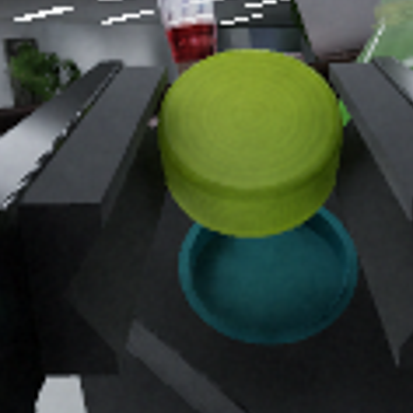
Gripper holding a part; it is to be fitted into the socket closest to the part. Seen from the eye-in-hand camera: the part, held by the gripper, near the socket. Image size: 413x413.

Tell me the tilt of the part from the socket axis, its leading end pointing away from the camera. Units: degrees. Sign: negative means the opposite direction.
8

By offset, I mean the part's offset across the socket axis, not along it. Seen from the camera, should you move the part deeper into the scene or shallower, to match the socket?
Shallower

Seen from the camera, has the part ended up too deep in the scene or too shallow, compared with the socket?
Too deep

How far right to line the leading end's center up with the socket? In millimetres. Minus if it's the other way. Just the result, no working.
4

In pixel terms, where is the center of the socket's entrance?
[268, 261]

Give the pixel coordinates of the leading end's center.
[250, 159]

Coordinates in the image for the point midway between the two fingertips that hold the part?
[248, 116]

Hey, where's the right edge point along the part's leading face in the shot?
[337, 160]

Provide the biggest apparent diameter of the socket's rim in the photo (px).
160 px

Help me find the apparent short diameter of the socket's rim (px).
136 px

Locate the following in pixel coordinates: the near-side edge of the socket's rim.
[267, 334]

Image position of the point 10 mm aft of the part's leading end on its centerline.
[250, 126]

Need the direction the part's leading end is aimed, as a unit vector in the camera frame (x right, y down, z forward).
[0.00, 0.50, 0.87]

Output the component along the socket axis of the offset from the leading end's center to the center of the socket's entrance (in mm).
31 mm

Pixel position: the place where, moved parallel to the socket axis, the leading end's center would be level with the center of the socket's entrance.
[250, 254]
